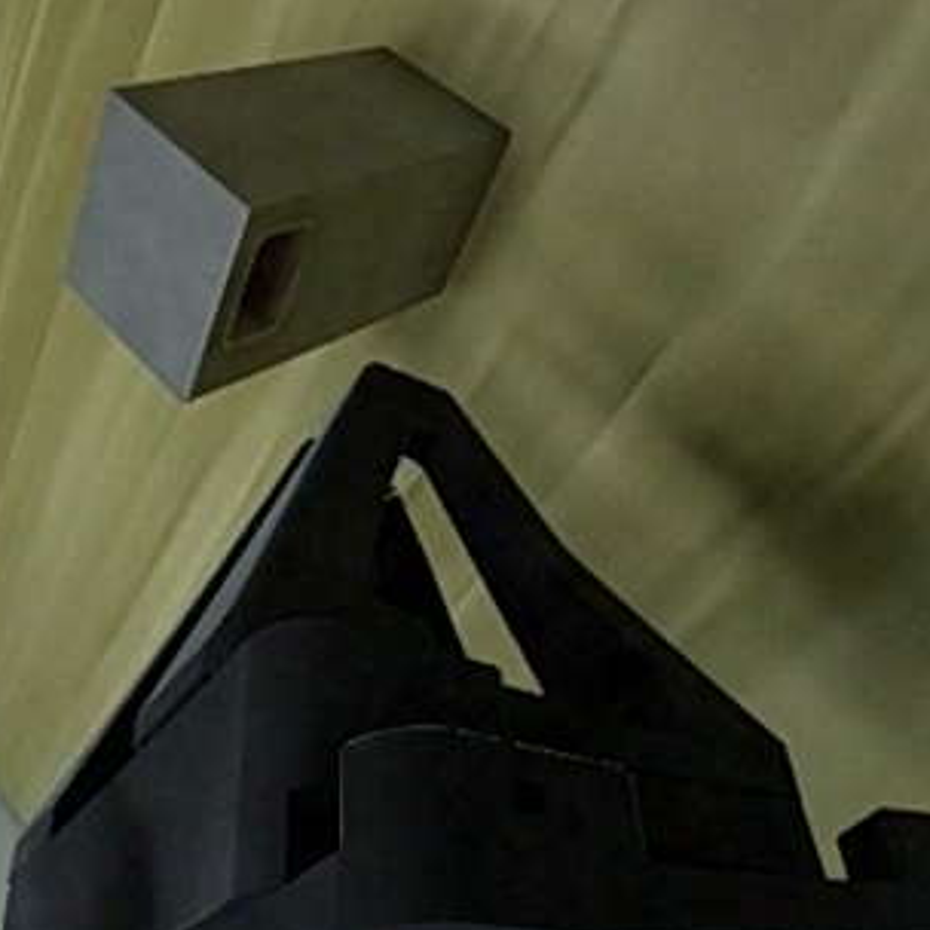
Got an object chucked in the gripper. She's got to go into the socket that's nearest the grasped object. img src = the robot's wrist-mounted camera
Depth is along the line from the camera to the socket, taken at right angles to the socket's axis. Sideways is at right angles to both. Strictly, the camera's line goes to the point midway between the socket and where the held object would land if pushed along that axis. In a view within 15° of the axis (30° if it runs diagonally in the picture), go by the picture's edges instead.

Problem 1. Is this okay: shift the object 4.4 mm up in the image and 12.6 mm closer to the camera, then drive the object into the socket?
No. Swing the object's back end 4.7° up in the image and 8.2° closer to the camera, pivoting on its leading end. Turn it 7.1° counterclockwise, as seen from its back end. Then make that move, and slide it straight in.
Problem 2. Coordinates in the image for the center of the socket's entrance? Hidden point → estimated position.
[269, 285]
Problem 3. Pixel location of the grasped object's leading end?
[348, 394]
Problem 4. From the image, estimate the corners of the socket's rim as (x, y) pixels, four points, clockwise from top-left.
[261, 238], [315, 221], [276, 326], [224, 346]
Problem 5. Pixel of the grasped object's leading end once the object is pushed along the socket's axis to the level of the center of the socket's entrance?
[278, 331]
